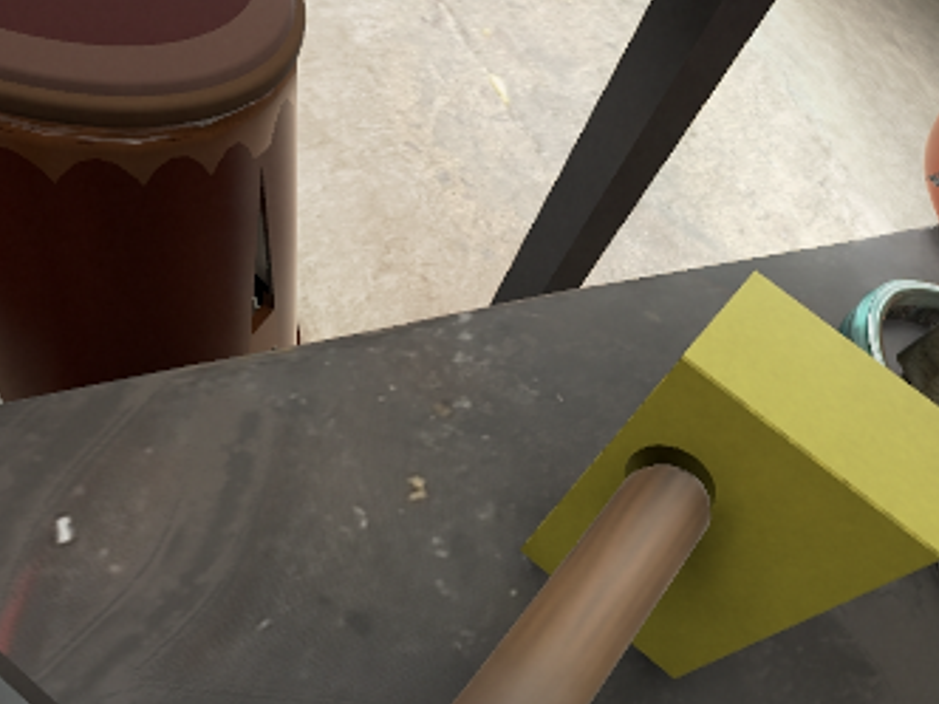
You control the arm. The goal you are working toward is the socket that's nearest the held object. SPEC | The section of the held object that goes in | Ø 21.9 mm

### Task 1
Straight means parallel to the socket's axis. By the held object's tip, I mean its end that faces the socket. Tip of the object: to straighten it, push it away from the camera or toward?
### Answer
Away
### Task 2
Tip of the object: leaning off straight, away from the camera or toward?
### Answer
Toward
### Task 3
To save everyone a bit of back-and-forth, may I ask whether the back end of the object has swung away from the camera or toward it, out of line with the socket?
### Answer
Away
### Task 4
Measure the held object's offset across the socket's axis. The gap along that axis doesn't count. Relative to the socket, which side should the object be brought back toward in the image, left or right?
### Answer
Left
